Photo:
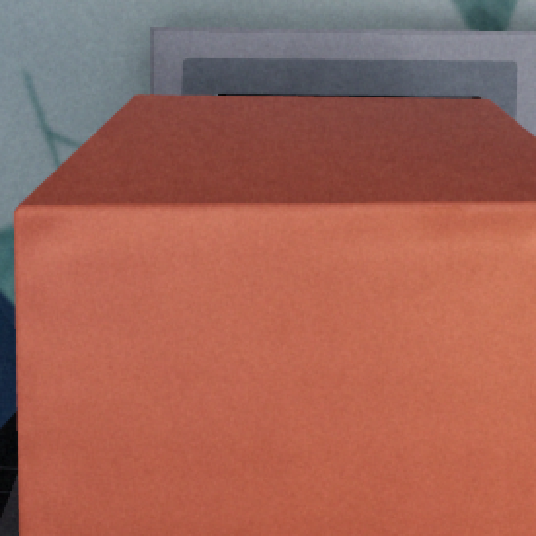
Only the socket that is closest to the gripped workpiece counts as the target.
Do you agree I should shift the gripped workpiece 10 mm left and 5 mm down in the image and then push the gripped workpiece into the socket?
No. That move goes the wrong way. Swing the gripped workpiece's tail end 7 degrees up in the image, pivoting on its leading end. Move the gripped workpiece 10 mm right and 5 mm down in the image. Then slide it straight in.
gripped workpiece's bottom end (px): (302, 282)
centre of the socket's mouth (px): (340, 241)
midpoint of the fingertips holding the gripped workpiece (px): (301, 421)
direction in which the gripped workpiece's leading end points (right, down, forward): [0.01, -0.21, 0.98]
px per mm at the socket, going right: 3.9
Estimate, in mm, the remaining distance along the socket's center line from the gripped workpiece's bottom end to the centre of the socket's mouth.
Unclear from nearly end-on: probably 37 to 60 mm. A side view would help.
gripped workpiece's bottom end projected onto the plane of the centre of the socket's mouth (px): (300, 221)
